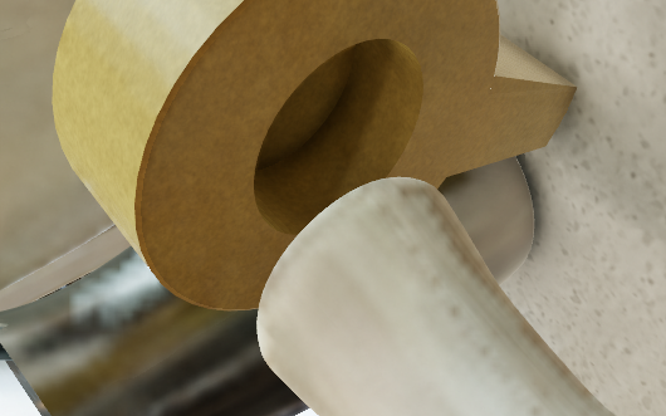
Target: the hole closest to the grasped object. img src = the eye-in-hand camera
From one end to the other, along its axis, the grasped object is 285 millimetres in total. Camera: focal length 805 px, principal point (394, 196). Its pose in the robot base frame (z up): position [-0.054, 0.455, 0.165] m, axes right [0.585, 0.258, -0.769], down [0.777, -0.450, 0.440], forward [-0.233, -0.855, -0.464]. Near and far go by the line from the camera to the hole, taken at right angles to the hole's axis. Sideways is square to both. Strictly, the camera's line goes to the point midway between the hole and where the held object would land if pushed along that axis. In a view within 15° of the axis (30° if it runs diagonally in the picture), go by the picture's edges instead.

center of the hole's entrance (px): (342, 143)
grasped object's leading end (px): (340, 265)
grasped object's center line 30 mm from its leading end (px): (446, 377)
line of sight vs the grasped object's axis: 61°
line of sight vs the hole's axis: 55°
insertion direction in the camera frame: [-0.64, -0.58, 0.50]
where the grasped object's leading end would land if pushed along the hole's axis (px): (258, 180)
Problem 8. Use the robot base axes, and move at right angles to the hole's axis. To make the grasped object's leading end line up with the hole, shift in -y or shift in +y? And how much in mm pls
-y, 1.5 mm
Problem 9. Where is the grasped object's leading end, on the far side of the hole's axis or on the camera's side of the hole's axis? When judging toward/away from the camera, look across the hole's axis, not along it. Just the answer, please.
camera's side
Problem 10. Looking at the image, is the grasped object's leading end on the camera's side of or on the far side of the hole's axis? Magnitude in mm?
camera's side, 11.9 mm
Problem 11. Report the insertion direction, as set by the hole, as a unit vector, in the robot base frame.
[-0.94, -0.33, 0.00]
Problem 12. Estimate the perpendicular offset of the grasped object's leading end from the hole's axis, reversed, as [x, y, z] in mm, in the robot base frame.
[0.5, -1.5, -21.7]
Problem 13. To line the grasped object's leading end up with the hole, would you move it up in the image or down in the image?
up
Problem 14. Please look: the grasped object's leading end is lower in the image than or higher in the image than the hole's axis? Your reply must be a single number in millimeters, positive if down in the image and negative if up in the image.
+18.2
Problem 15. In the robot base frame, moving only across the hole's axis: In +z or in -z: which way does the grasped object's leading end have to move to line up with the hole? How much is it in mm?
-z, 21.7 mm
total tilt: 0°
